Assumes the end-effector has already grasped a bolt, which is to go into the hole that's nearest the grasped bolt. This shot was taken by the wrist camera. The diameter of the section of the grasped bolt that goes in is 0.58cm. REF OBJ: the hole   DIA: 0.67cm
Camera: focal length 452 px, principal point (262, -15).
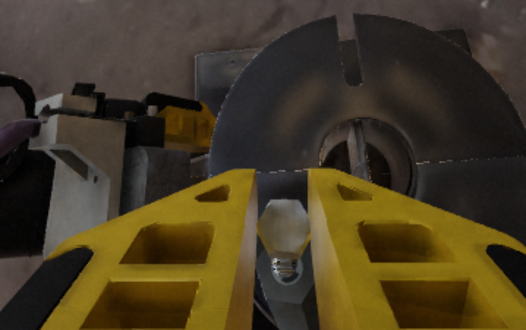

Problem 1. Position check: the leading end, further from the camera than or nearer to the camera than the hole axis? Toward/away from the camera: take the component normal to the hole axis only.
nearer

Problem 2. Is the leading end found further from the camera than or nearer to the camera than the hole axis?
nearer

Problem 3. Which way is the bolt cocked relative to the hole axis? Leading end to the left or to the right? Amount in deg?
6° left

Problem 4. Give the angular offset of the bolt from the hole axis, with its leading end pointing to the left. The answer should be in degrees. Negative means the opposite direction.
6

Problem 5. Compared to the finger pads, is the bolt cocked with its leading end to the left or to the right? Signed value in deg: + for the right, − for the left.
0

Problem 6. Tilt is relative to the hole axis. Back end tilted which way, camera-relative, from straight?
Toward the camera.

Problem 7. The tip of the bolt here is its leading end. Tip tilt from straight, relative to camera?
3° away from the camera.

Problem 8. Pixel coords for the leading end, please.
(284, 264)

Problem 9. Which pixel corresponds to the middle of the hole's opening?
(287, 267)

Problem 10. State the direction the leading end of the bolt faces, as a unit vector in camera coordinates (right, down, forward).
[0.03, 0.74, 0.67]

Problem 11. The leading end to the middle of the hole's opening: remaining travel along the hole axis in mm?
8.2 mm

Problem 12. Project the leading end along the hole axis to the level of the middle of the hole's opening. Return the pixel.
(288, 275)

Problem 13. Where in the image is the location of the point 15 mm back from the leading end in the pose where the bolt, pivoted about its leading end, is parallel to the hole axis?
(276, 239)
